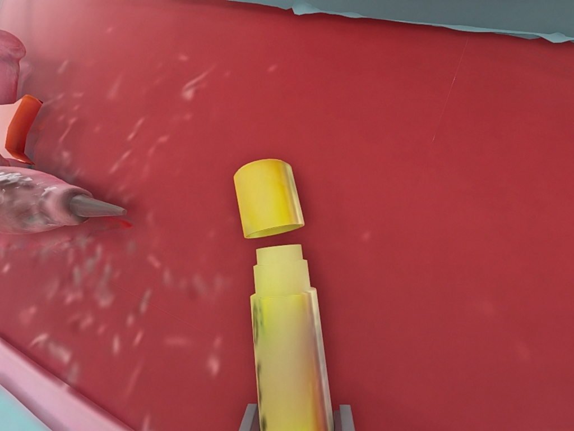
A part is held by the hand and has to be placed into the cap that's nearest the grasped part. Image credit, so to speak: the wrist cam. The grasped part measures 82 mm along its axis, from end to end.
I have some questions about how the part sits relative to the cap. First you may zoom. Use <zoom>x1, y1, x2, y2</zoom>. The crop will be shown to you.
<zoom>130, 131, 430, 431</zoom>
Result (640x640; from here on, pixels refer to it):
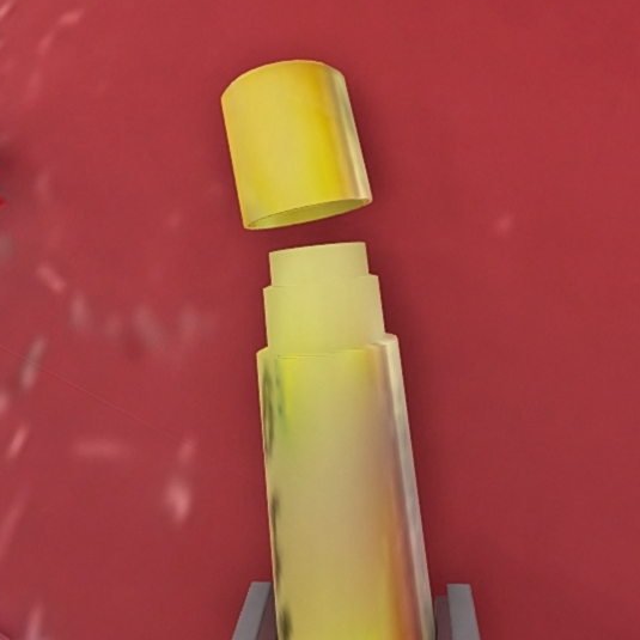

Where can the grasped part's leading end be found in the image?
(317, 248)

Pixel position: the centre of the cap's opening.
(309, 214)

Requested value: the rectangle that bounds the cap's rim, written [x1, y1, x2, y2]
[251, 199, 363, 227]

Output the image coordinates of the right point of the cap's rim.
(364, 202)

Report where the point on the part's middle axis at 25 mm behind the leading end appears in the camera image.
(332, 396)

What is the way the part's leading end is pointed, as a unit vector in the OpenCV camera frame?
[-0.11, -0.98, 0.19]

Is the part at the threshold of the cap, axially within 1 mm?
No

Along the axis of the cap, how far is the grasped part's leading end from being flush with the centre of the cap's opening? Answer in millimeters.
6.6 mm

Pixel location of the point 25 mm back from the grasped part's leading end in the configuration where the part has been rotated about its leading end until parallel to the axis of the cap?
(347, 393)

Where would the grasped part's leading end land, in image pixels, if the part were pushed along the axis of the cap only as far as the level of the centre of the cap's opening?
(310, 212)

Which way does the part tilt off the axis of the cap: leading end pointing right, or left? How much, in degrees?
5.9° right
